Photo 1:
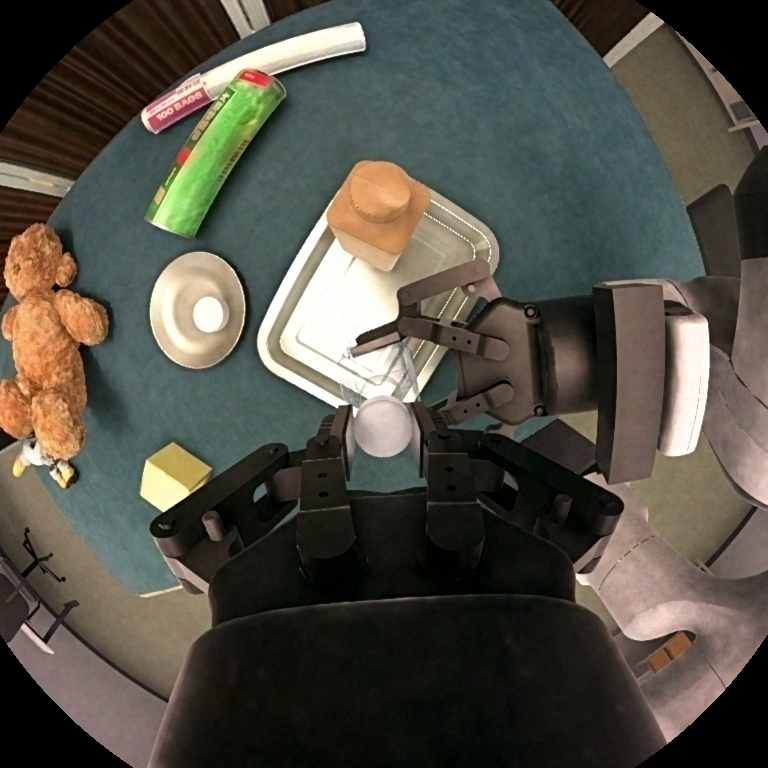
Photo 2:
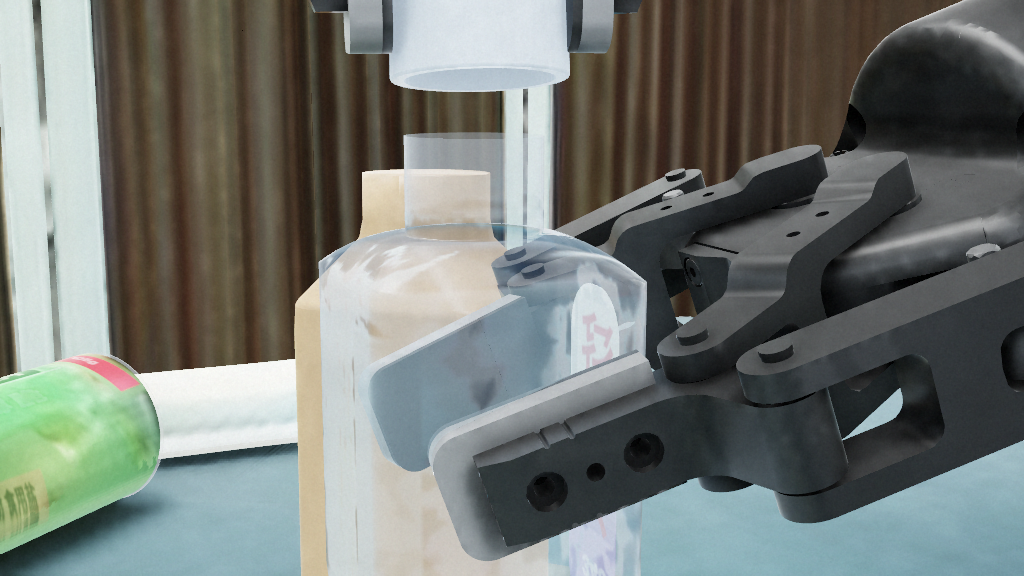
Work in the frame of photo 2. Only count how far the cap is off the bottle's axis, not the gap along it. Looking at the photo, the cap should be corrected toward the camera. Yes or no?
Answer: No
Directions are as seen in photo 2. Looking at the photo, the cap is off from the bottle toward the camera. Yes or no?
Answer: Yes
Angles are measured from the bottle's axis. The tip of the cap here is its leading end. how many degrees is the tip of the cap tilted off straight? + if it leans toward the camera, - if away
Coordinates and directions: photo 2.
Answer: +8°
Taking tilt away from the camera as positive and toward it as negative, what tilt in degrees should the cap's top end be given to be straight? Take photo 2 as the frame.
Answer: -8°
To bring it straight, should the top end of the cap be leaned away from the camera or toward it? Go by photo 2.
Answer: Lean it 8 degrees toward the camera.
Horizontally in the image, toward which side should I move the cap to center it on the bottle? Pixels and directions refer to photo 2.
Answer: The left.
